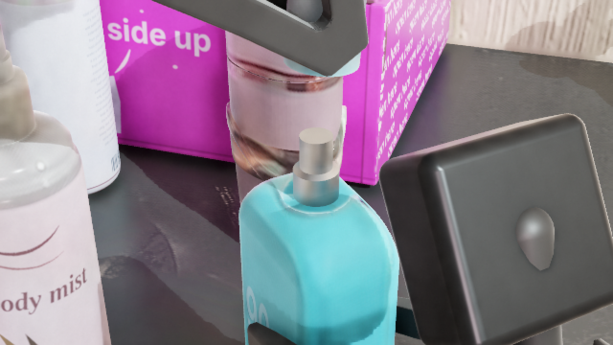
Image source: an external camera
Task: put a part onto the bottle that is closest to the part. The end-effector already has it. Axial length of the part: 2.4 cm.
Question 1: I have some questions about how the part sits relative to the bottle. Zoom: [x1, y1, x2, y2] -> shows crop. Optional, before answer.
[230, 0, 410, 180]
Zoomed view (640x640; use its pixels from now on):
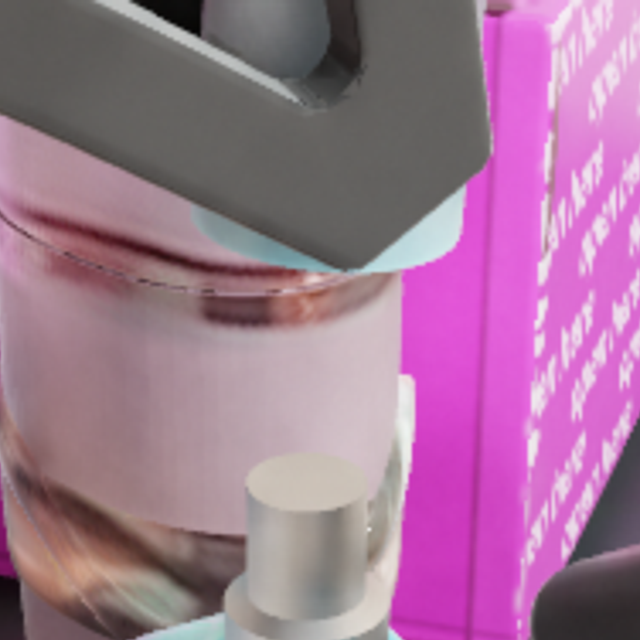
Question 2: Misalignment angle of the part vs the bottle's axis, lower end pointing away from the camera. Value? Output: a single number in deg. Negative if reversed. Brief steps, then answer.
Lower end at (325, 218)
10 mm back along its center line: (335, 96)
If it were straight, that would be at (325, 98)
The difference has a component of 2.2 px away from the camera
At about 5.13 px/mm, that's 2.2 / 5.13 = 0.4 mm
Its upper end leans asin(0.4 / 10) = 2° that way, so its lower end points towards the camera
Final answer: -2
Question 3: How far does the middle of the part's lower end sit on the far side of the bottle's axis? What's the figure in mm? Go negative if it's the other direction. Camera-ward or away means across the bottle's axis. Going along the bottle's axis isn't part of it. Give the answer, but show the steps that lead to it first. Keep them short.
Lower end at (325, 218), bottle at (306, 481)
Gap along the axis ≈ 24.2 mm
Pushed straight on, it lands at (324, 488)
Its miss has a component of 6.9 px towards the camera
Scale that way ≈ 6.02 px/mm
Offset = 6.9 / 6.02 = 1.1 mm
Final answer: -1.1
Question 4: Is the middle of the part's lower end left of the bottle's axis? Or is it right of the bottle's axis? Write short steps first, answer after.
Lower end at (325, 218), bottle at (306, 481)
Gap along the axis ≈ 24.2 mm
Pushed straight on, it lands at (324, 488)
Its miss has a component of 17.3 px right
Scale that way ≈ 12.21 px/mm
Offset = 17.3 / 12.21 = 1.4 mm
Final answer: Right
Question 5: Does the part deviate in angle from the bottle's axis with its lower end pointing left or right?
Left
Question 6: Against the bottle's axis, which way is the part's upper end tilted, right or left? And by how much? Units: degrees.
Right, 4°
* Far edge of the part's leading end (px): (324, 168)
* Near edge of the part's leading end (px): (325, 272)
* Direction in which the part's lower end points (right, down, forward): [-0.07, 0.87, 0.49]
